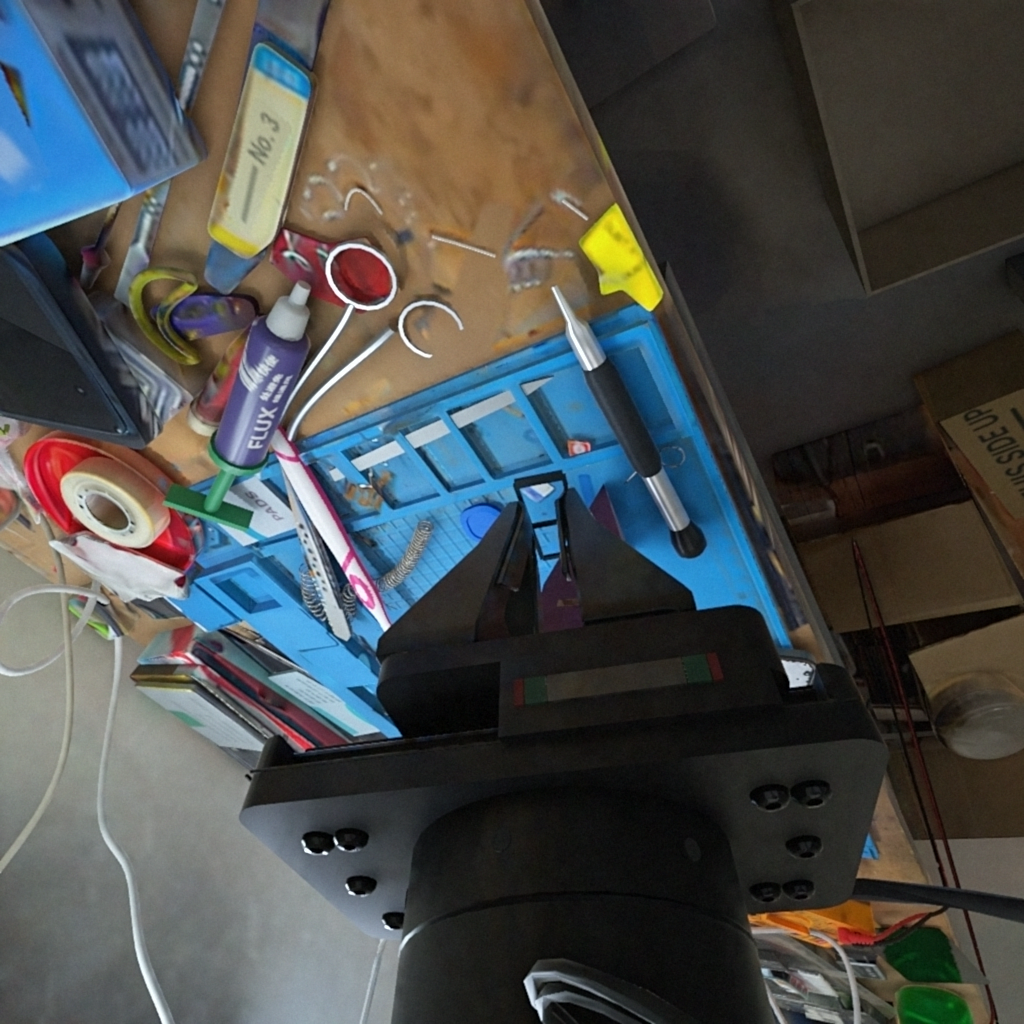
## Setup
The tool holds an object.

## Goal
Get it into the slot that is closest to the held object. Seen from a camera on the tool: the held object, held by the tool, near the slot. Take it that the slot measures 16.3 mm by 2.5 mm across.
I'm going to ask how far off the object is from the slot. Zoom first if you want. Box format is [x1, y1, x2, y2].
[490, 470, 690, 670]
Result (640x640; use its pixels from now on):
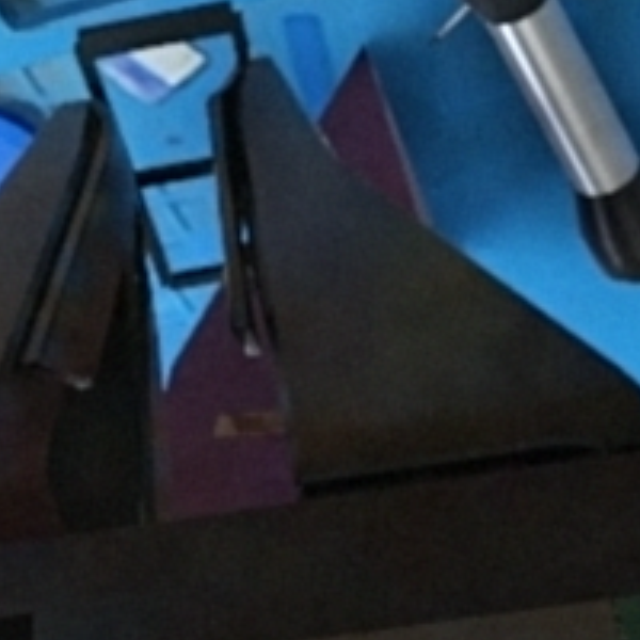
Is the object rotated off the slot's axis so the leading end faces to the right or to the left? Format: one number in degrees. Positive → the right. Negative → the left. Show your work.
Leading end at [229, 276]
30 mm back along its center line: [162, 41]
If it were straight, that would be at [124, 55]
The difference has a component of 40.7 px to the right
At about 10.88 px/mm, that's 40.7 / 10.88 = 3.7 mm
Its tail end leans asin(3.7 / 30) = 7° that way, so its leading end points to the left
Answer: -7
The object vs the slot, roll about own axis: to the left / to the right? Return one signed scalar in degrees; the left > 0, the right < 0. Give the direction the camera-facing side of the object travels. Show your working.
Across its leading end, its midline runs from [161, 288] to [298, 264]
Matched to the slot, that would run from [163, 278] to [298, 275]
So it's rolled about 12° to the right
Answer: -12
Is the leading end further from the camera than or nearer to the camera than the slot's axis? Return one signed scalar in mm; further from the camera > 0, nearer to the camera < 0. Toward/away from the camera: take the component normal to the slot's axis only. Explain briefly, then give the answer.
Leading end at [229, 276], slot at [296, 420]
Gap along the axis ≈ 27.5 mm
Pushed straight in, it lands at [311, 447]
Its miss has a component of 30.5 px nearer to the camera
Scale that way ≈ 6.7 px/mm
Offset = 30.5 / 6.7 = 4.6 mm
Answer: -4.6
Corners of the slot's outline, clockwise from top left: [229, 417], [368, 406], [365, 424], [225, 434]
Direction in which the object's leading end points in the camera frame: [0.25, 0.76, 0.59]
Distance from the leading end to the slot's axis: 4.6 mm
